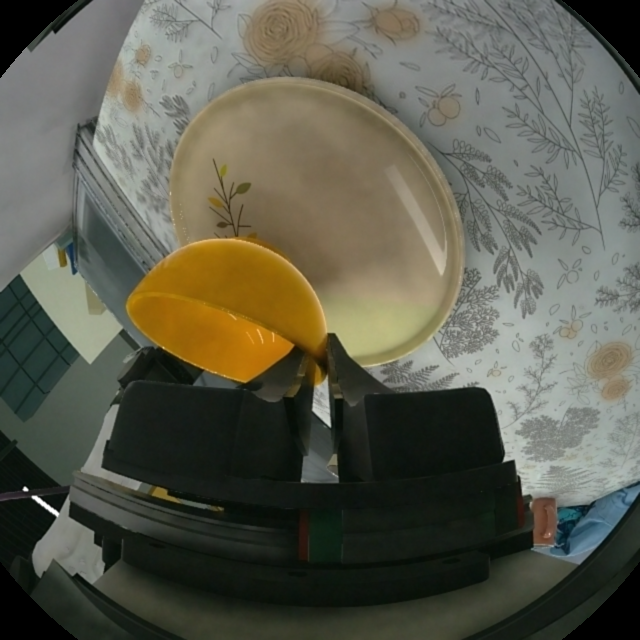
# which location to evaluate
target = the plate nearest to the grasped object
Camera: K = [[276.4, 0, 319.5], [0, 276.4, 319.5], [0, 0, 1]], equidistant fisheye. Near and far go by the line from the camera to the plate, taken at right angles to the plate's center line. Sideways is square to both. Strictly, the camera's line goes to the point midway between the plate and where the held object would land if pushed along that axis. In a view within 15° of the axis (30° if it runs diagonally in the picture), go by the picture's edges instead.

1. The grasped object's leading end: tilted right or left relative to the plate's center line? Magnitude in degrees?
left, 19°
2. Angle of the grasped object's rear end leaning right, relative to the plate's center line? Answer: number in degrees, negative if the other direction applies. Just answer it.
19
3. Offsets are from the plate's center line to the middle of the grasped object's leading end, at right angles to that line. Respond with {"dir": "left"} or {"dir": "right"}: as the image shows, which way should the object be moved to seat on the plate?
{"dir": "right"}
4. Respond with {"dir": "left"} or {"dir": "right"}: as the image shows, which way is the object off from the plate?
{"dir": "left"}
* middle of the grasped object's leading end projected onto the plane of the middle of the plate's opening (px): (266, 256)
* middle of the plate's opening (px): (283, 257)
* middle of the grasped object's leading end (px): (254, 267)
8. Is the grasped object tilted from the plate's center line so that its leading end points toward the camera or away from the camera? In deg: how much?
toward, 2°
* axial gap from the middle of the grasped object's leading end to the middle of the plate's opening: 13 mm
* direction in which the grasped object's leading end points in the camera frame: [0.19, -0.86, 0.47]
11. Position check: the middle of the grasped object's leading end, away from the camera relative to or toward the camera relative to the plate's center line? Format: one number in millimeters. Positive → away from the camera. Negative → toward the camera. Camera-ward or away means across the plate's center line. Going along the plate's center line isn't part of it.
11
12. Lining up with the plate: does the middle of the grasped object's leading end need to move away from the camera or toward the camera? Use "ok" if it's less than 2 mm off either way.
toward
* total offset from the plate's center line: 13 mm
